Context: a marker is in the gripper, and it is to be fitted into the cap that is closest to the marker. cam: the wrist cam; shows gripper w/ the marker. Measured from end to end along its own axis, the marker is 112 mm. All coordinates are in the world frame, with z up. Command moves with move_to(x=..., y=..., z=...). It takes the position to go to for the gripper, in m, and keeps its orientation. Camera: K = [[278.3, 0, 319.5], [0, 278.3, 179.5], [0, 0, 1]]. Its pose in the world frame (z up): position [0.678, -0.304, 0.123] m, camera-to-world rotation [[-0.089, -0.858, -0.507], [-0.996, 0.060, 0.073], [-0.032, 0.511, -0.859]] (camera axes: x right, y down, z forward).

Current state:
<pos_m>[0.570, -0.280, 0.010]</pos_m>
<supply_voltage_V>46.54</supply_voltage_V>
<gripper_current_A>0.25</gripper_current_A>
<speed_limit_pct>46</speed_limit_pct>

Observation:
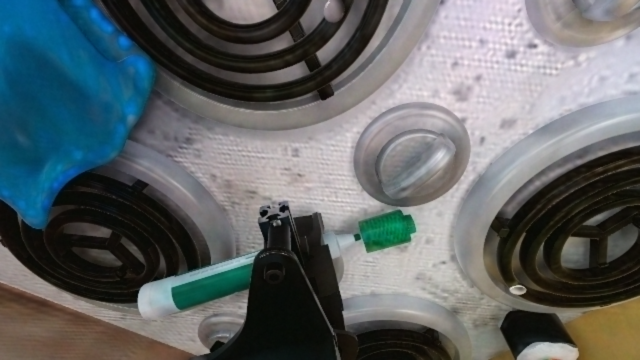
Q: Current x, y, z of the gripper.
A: [0.570, -0.280, 0.010]
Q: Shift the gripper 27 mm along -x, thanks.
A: move_to(x=0.543, y=-0.280, z=0.010)
